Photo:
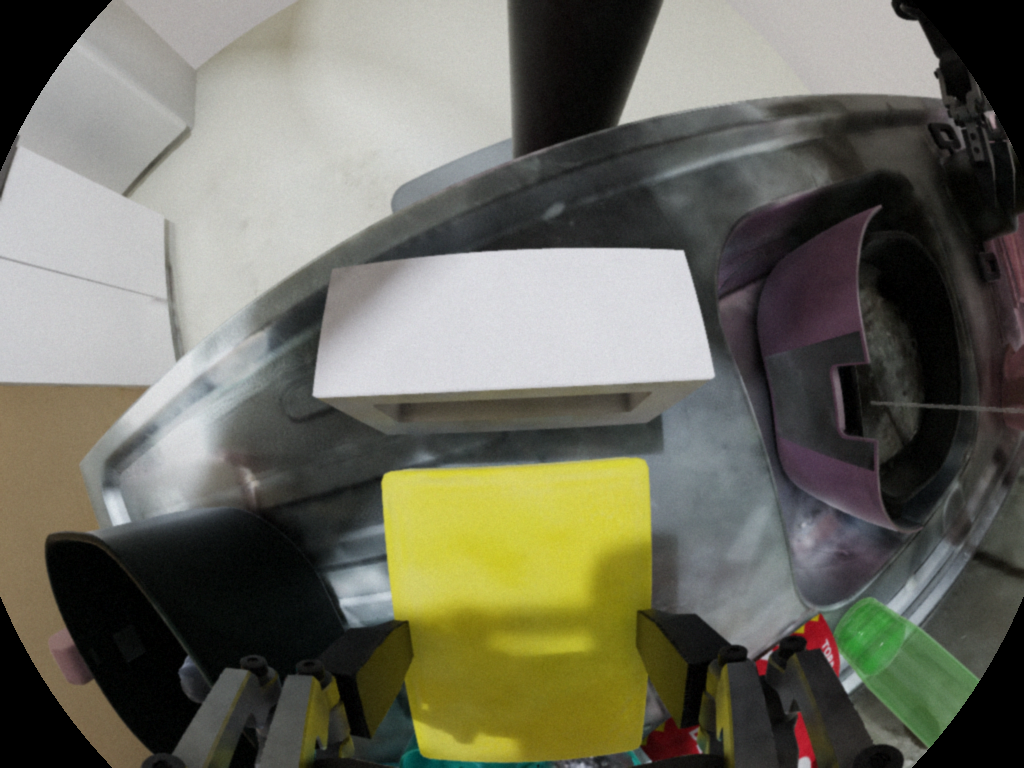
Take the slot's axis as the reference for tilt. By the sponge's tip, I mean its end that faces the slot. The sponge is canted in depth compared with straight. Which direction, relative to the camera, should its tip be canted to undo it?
Away from the camera

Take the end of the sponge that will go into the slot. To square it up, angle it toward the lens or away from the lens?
Away from the lens
